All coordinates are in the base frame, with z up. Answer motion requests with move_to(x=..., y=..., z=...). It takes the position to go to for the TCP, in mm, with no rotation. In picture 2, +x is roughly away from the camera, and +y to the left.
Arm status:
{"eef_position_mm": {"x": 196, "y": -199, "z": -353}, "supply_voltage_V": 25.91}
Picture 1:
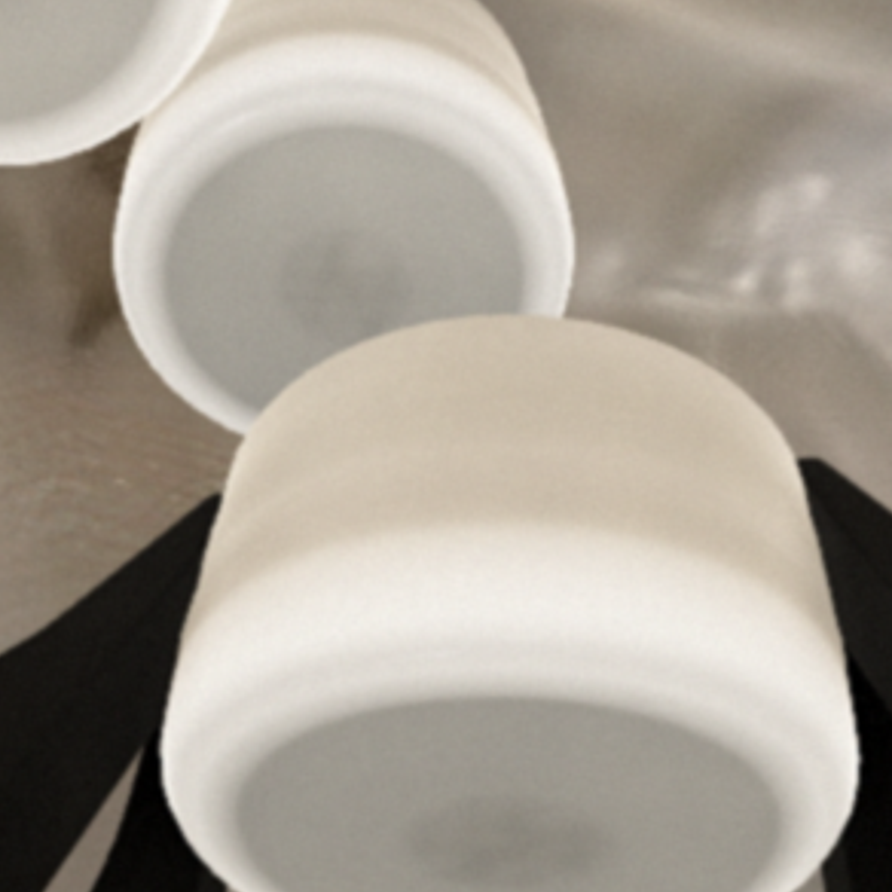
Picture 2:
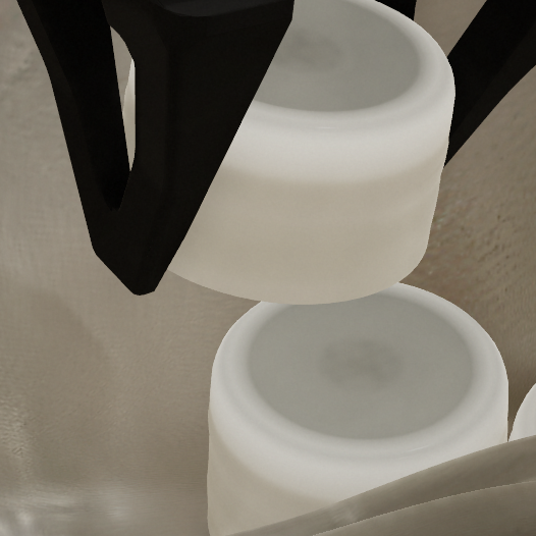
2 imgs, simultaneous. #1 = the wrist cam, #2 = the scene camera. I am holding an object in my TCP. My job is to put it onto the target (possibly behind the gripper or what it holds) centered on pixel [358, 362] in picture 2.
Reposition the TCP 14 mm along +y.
move_to(x=196, y=-185, z=-353)
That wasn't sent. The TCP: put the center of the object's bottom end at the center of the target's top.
move_to(x=194, y=-215, z=-387)
